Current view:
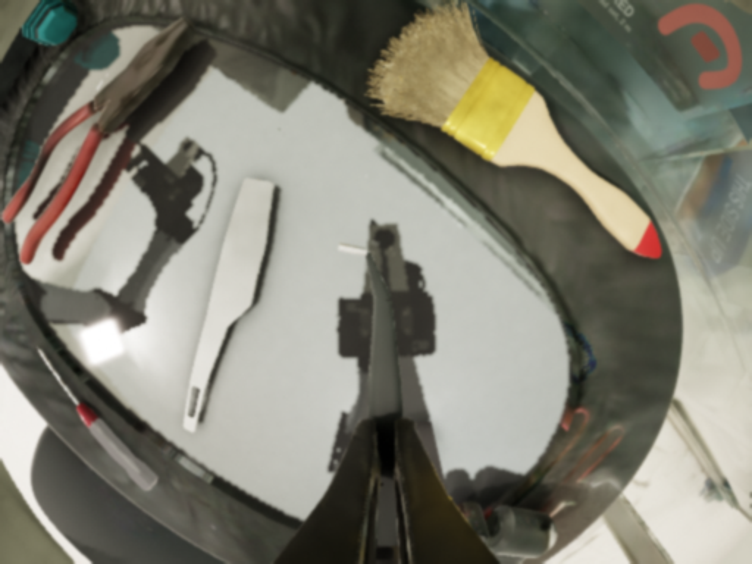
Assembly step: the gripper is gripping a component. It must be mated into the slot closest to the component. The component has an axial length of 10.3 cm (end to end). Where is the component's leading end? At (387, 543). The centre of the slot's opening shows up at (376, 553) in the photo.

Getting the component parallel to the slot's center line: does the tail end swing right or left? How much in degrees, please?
Right, 1°
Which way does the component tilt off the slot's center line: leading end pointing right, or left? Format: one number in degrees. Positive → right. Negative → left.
1
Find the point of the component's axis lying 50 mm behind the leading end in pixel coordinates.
(384, 433)
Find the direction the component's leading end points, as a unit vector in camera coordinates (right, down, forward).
[0.03, 0.99, 0.16]
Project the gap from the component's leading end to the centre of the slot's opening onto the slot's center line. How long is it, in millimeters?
6.4 mm
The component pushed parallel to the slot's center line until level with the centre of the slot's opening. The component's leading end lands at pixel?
(387, 553)
